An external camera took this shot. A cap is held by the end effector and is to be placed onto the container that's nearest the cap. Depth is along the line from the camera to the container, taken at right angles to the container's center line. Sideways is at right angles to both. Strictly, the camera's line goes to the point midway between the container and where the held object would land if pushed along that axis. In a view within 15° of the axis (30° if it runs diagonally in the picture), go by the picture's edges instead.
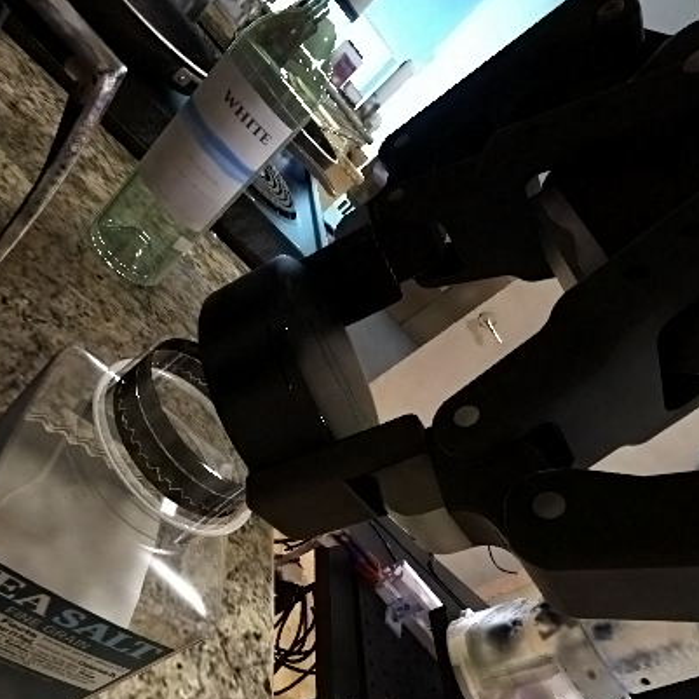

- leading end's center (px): (263,396)
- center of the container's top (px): (222,409)
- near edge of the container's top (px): (179,442)
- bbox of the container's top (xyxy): [147, 333, 286, 492]
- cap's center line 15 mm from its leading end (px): (319,372)
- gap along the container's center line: 12.7 mm
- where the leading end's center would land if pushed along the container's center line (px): (228,424)

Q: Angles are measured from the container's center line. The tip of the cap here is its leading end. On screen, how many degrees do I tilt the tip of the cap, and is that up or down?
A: 14°, down

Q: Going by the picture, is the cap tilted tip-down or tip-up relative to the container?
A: tip-up

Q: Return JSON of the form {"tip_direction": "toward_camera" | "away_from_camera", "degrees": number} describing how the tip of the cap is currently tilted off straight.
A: {"tip_direction": "toward_camera", "degrees": 2}

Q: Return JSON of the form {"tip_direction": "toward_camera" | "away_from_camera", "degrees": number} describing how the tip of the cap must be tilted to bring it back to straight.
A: {"tip_direction": "away_from_camera", "degrees": 2}
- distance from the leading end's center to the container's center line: 4.6 mm
